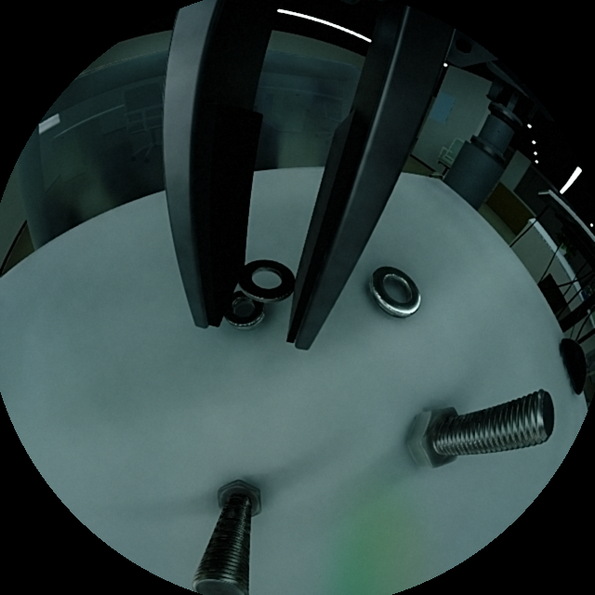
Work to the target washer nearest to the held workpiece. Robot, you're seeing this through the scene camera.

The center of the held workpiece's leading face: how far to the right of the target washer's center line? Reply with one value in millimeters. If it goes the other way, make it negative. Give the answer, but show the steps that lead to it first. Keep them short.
Lower end at [266, 281], target washer at [243, 307]
Gap along the axis ≈ 27.7 mm
Pushed straight on, it lands at [263, 318]
Its miss has a component of 20.1 px to the right
Scale that way ≈ 2.17 px/mm
Offset = 20.1 / 2.17 = 9.3 mm
So: +9.3

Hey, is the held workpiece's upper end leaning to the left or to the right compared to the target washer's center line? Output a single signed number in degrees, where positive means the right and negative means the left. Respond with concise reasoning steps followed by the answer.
Lower end at [266, 281]
10 mm back along its center line: [269, 258]
If it were straight, that would be at [268, 261]
The difference has a component of 1.5 px to the right
At about 3.2 px/mm, that's 1.5 / 3.2 = 0.5 mm
Its upper end leans asin(0.5 / 10) = 3° that way, so its lower end points to the left
So: +3

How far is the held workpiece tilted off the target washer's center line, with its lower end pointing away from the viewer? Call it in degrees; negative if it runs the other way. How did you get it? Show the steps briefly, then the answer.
Lower end at [266, 281]
10 mm back along its center line: [269, 258]
If it were straight, that would be at [268, 261]
The difference has a component of 3.5 px away from the viewer
At about 2.36 px/mm, that's 3.5 / 2.36 = 1.5 mm
Its upper end leans asin(1.5 / 10) = 9° that way, so its lower end points toward the viewer
So: -9

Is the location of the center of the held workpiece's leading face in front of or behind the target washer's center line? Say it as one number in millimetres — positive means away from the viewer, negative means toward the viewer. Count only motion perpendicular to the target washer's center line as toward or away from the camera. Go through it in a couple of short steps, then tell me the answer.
Lower end at [266, 281], target washer at [243, 307]
Gap along the axis ≈ 27.7 mm
Pushed straight on, it lands at [263, 318]
Its miss has a component of 11.6 px toward the viewer
Scale that way ≈ 1.91 px/mm
Offset = 11.6 / 1.91 = 6.1 mm
So: -6.1
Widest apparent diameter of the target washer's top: 42 px
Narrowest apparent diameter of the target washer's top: 36 px
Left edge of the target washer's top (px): [222, 307]
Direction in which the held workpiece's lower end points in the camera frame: [-0.20, 0.66, 0.72]
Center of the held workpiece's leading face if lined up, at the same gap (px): [240, 267]
